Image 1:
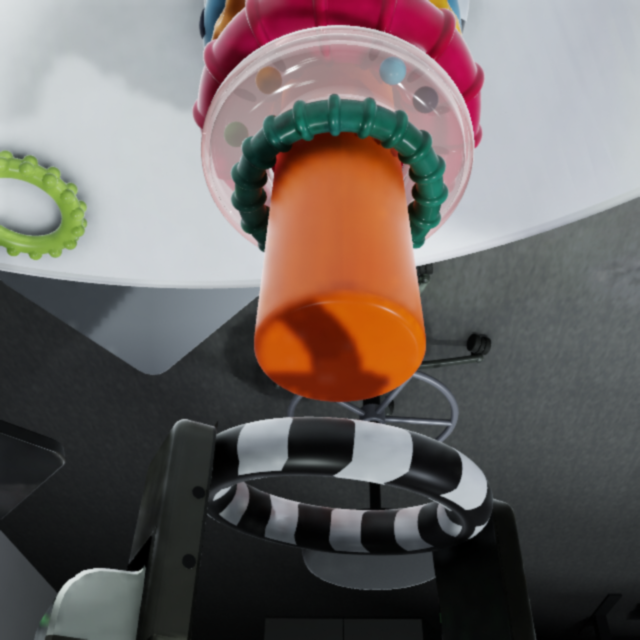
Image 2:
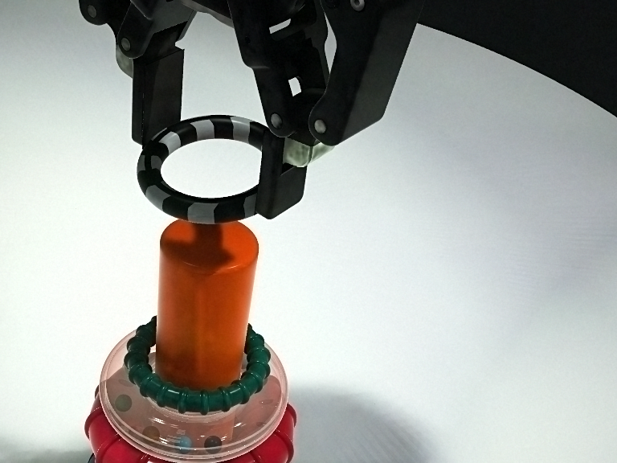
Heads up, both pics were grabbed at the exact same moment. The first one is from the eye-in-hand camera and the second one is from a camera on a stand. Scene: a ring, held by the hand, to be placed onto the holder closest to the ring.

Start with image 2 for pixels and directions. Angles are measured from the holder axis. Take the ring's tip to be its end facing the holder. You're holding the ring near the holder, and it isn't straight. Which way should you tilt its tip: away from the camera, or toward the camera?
toward
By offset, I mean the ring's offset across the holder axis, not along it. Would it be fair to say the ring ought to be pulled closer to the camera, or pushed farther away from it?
pulled
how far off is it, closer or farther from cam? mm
farther, 0.7 mm
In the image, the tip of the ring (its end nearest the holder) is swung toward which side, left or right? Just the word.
right
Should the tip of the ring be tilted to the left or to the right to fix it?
The tip should be tilted to the left.
